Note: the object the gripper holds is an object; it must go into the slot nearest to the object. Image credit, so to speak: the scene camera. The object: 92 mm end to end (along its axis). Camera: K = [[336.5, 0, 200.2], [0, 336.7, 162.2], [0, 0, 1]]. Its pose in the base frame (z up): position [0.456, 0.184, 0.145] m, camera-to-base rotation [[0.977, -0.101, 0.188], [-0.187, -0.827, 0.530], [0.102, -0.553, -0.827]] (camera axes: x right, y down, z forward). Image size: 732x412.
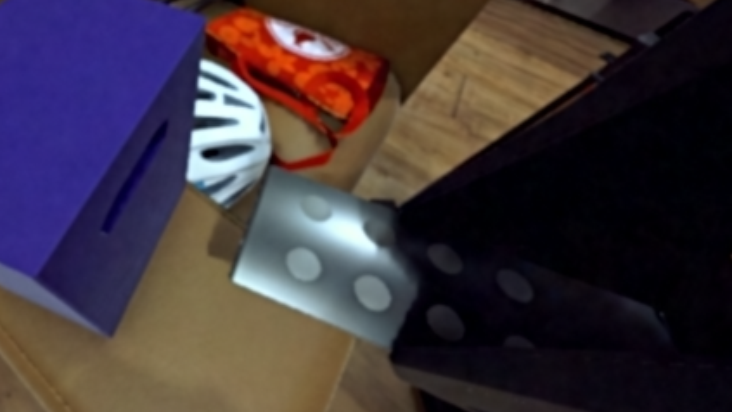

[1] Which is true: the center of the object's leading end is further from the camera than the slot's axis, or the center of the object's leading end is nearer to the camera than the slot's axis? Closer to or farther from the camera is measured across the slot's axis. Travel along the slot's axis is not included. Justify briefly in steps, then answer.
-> Leading end at (249, 218), slot at (138, 172)
Gap along the axis ≈ 28.4 mm
Pushed straight in, it lands at (143, 175)
Its miss has a component of 5.8 px further from the camera
Scale that way ≈ 1.13 px/mm
Offset = 5.8 / 1.13 = 5.1 mm
Answer: Further
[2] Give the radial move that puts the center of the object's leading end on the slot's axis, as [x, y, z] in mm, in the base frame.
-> [-1.2, -1.8, 4.7]
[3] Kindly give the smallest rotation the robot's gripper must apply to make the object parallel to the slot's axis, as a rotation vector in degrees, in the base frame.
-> [0, 0, 0]
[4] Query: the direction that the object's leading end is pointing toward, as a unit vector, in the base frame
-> [-0.84, 0.54, -0.01]
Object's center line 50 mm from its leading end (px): (462, 304)
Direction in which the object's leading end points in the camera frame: [-0.92, -0.36, 0.14]
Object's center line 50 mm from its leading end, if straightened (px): (460, 303)
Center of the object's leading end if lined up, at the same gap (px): (251, 218)
